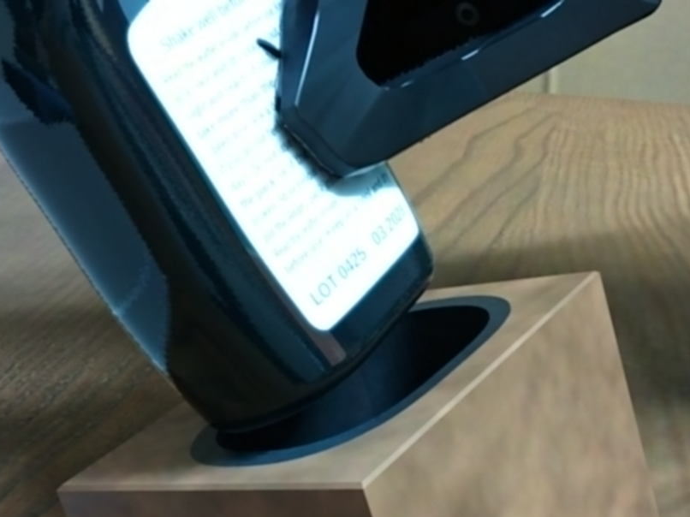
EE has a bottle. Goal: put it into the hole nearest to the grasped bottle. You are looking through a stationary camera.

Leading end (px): [334, 350]
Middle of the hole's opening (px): [358, 371]
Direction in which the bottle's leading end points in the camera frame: [0.52, 0.80, 0.32]
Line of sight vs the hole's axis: 73°
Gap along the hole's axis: 6.1 mm
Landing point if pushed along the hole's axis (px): [346, 385]
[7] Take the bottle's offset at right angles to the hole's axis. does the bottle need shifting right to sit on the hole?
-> yes
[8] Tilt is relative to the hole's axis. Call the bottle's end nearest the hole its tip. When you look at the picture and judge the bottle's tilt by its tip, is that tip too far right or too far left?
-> The tip is too far right.
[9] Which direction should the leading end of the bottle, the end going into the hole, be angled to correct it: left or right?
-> left
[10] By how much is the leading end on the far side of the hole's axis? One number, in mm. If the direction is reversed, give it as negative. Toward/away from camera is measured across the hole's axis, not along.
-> -4.9
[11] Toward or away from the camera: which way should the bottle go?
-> Away from the camera
